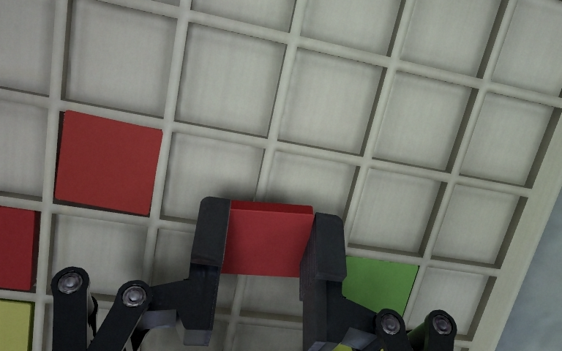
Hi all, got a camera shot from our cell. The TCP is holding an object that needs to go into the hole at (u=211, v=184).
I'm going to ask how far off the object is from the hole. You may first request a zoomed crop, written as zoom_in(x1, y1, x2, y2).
zoom_in(50, 31, 370, 351)
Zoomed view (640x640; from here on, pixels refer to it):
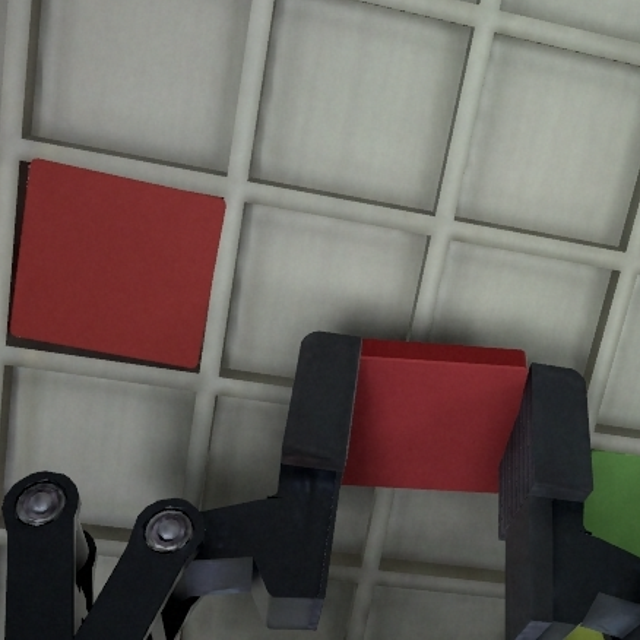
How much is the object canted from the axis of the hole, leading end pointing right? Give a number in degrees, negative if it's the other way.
+6
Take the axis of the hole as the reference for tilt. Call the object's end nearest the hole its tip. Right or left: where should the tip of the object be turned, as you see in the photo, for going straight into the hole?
left
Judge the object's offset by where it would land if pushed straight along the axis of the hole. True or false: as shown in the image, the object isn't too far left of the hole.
True
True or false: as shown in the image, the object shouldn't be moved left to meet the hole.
False
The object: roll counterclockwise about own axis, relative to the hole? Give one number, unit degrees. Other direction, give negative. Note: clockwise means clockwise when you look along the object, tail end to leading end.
+7
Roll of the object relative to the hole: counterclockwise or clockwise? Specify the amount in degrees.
7 deg counterclockwise
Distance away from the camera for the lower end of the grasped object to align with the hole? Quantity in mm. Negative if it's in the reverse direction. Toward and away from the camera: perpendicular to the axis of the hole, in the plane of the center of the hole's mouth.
-14.6
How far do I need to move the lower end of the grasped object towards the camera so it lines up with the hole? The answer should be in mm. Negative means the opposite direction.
+14.6
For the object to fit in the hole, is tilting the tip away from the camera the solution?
Yes
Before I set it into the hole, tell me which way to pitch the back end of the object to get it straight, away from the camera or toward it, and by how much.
Toward the camera by 20°
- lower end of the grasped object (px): (425, 410)
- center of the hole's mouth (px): (323, 307)
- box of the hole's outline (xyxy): [217, 200, 432, 403]
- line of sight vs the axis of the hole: 18 deg
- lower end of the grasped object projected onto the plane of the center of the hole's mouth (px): (421, 391)
